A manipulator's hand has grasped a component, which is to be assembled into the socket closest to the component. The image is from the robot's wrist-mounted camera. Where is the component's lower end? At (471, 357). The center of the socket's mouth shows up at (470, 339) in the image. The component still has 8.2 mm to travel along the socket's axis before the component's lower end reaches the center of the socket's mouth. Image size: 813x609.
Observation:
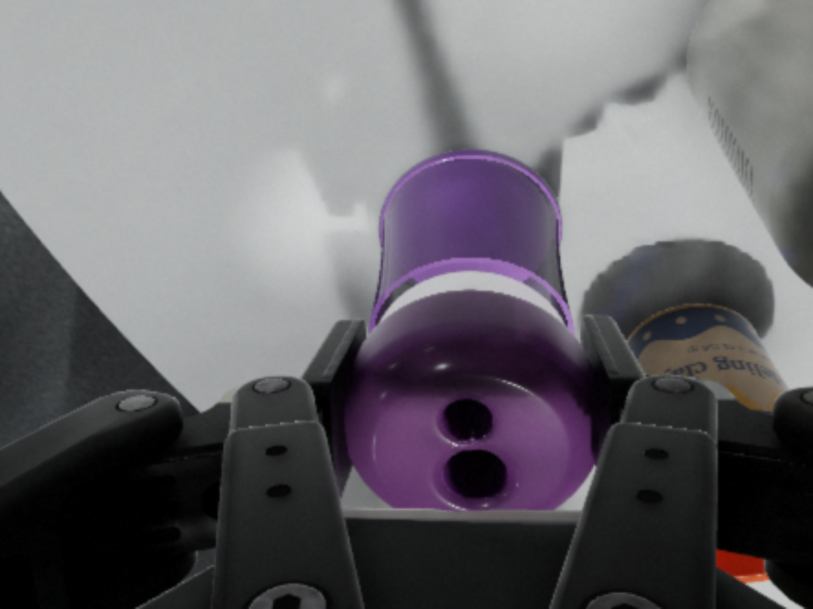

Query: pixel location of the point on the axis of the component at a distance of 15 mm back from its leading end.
(471, 404)
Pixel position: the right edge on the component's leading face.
(571, 358)
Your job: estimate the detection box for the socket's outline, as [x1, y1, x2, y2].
[374, 262, 568, 406]
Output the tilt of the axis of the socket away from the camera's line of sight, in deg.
42
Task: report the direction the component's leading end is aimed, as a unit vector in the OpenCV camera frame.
[0.07, -0.46, 0.89]
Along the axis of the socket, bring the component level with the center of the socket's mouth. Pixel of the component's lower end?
(471, 330)
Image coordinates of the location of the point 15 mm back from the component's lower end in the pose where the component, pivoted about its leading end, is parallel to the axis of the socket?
(471, 413)
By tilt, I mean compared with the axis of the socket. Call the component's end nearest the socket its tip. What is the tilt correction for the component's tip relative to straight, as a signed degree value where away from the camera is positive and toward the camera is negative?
-9°
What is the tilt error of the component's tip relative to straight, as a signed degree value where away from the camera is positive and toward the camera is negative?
+9°
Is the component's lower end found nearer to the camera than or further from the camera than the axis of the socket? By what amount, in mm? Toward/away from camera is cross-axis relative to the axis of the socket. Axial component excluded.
2.5 mm nearer
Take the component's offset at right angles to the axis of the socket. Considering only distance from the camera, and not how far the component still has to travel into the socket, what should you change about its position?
Move it farther from the camera
